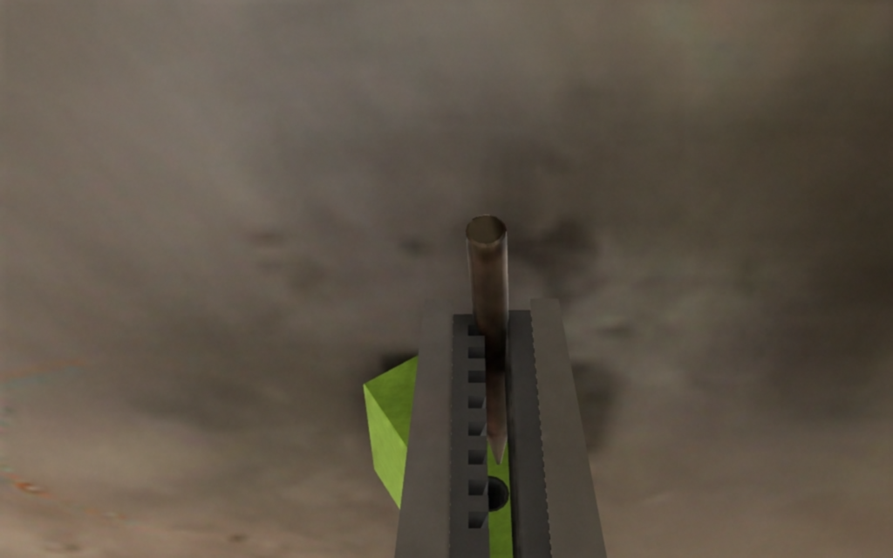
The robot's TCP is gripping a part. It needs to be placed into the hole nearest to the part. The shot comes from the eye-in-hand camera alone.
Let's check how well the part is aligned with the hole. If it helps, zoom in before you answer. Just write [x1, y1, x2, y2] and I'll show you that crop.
[370, 358, 570, 558]
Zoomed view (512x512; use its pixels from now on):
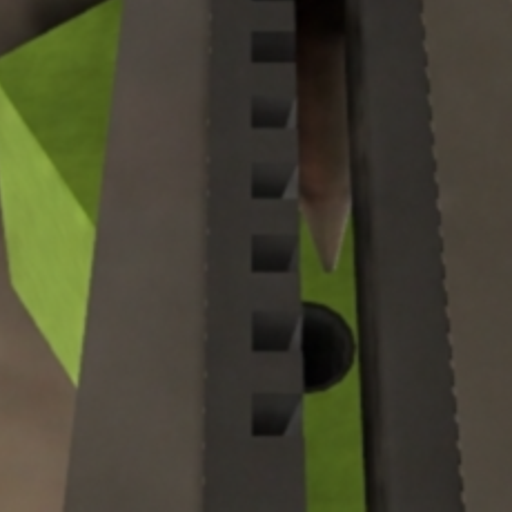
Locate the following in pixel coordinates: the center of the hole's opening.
(305, 346)
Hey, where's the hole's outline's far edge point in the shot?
(308, 306)
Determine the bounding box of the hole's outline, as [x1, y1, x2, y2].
[262, 307, 348, 386]
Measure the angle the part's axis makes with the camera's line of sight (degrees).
22°
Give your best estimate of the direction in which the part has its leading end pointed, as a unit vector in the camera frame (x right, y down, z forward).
[0.07, 0.54, 0.84]
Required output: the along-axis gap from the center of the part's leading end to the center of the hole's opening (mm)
4 mm
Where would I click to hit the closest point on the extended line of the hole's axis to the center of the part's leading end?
(307, 317)
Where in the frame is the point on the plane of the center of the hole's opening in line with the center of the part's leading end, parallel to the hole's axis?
(326, 297)
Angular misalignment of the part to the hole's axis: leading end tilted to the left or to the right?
right
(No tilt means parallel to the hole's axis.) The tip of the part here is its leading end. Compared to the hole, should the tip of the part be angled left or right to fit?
Left.
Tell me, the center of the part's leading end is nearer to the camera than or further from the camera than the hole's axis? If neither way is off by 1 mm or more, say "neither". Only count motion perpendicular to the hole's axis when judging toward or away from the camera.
further
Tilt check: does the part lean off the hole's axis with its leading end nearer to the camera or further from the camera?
further
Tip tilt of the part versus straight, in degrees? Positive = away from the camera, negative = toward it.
+7°
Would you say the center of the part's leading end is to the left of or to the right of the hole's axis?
right
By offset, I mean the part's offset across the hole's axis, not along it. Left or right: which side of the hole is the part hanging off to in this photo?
right
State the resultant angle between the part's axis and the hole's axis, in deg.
8°
